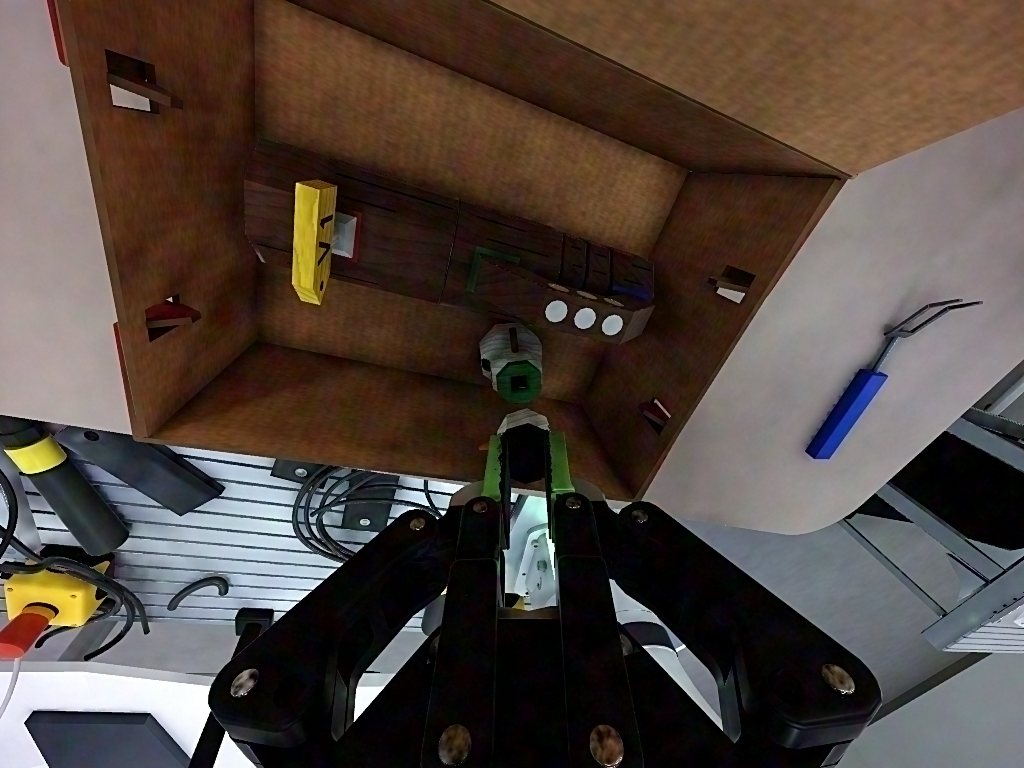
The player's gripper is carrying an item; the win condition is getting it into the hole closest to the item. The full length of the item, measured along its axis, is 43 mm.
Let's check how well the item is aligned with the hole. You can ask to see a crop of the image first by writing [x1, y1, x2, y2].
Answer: [460, 360, 570, 470]
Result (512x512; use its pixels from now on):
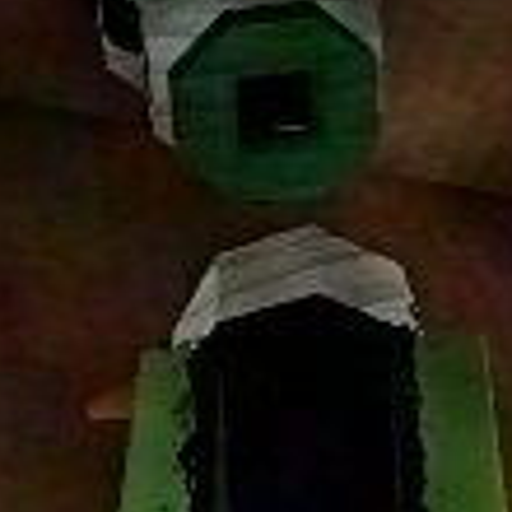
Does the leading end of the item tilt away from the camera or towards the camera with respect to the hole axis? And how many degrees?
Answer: 6° away
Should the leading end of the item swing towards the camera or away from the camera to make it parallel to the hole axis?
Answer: Towards
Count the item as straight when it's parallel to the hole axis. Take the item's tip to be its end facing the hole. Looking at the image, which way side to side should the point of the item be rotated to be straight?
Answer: Left
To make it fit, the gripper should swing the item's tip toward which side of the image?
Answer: Left
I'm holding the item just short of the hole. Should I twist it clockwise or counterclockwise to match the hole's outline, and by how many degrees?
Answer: Clockwise, 16 degrees.
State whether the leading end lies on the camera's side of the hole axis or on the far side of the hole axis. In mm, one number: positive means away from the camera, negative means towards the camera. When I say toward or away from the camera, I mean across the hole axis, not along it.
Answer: 5
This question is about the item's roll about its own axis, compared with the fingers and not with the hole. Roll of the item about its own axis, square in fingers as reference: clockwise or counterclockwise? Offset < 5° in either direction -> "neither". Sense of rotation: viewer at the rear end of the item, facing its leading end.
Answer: Counterclockwise
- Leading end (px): [295, 250]
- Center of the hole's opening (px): [277, 113]
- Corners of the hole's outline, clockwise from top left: [232, 80], [318, 71], [321, 144], [237, 154]
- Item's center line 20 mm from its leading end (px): [302, 352]
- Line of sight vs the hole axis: 32°
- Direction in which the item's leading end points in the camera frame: [-0.01, -0.44, 0.90]
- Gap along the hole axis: 21 mm
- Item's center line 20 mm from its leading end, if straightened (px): [328, 363]
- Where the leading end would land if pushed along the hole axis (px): [266, 152]
